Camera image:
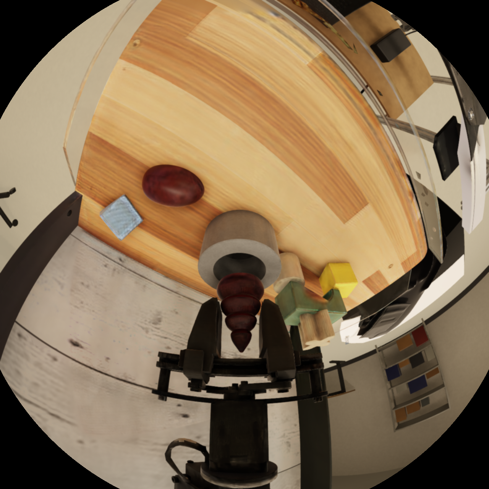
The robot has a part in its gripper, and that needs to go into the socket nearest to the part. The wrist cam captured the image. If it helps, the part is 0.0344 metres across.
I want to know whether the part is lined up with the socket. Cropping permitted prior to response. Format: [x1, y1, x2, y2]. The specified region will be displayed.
[140, 220, 320, 400]
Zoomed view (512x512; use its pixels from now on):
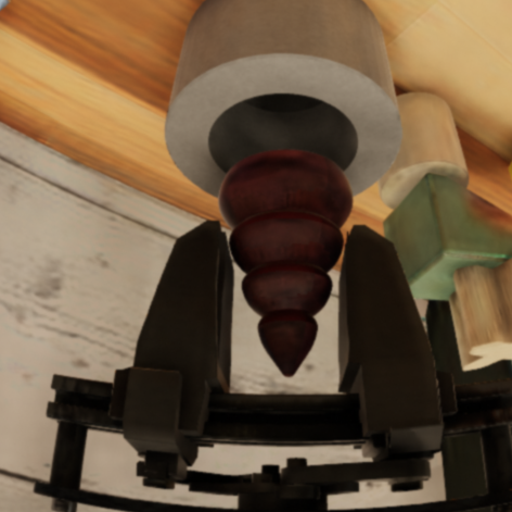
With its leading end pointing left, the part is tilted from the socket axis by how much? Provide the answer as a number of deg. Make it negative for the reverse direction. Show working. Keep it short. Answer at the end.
Leading end at (285, 178)
50 mm back along its center line: (288, 366)
If it were straight, that would be at (285, 362)
The difference has a component of 3.4 px right
At about 4.67 px/mm, that's 3.4 / 4.67 = 0.7 mm
Its rear end leans asin(0.7 / 50) = 1° that way, so its leading end points left
=> 1
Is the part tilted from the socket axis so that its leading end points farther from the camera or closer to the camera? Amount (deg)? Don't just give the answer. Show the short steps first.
If it were straight, the part would be seen about 53° from end-on
It's seen about 57° from end-on
Its rear end leans 57 - 53 = 4° farther from the camera, so its leading end points closer to the camera
=> Closer, 4 deg
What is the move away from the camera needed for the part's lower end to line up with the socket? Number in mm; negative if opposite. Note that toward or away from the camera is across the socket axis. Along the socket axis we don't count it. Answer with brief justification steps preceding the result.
Leading end at (285, 178), socket at (283, 147)
Gap along the axis ≈ 4.6 mm
Pushed straight in, it lands at (285, 164)
Its miss has a component of 17.4 px farther from the camera
Scale that way ≈ 2.39 px/mm
Offset = 17.4 / 2.39 = 7.3 mm
=> -7.3
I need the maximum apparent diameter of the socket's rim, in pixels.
150 px
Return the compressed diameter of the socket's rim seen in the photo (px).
97 px
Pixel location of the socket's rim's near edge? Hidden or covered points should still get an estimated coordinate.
(283, 93)
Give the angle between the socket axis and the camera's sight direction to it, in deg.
50 deg
